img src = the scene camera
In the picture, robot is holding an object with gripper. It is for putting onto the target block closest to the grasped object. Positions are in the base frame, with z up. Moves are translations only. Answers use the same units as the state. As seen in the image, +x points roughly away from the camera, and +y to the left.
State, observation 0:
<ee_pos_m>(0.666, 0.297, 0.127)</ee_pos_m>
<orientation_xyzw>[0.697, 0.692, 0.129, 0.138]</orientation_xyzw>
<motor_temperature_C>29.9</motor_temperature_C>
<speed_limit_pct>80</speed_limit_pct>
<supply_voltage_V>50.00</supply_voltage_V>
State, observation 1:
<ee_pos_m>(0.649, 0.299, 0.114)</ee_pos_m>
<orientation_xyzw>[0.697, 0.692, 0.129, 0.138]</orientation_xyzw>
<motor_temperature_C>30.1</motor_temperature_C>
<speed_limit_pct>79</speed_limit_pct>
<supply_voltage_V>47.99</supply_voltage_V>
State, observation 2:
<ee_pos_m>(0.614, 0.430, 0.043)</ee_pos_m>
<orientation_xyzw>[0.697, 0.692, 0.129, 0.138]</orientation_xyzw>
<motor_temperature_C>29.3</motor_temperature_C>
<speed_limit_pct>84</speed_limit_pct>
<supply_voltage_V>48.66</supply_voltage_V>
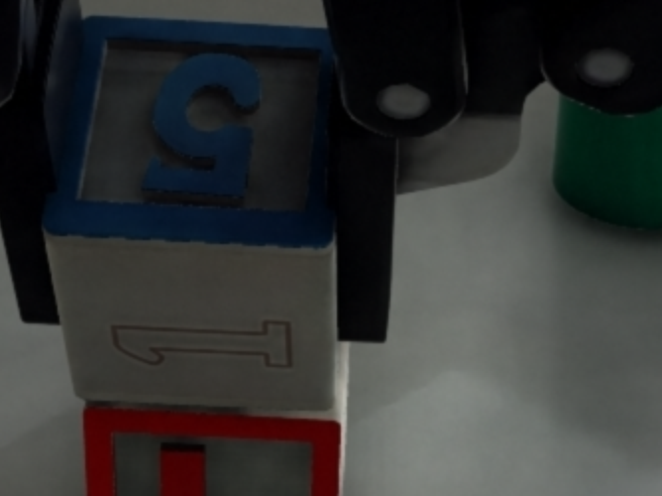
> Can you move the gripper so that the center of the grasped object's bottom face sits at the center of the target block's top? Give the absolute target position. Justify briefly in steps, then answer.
Now at (0.614, 0.430, 0.043)
Move by (0.003, -0.001, -0.008)
x: 0.614 + 0.003 = 0.617
y: 0.430 - 0.001 = 0.429
z: 0.043 - 0.008 = 0.035
So: (0.617, 0.429, 0.035)
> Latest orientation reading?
[0.697, 0.692, 0.129, 0.138]
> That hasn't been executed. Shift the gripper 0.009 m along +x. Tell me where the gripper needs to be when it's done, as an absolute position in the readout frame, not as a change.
(0.623, 0.430, 0.043)
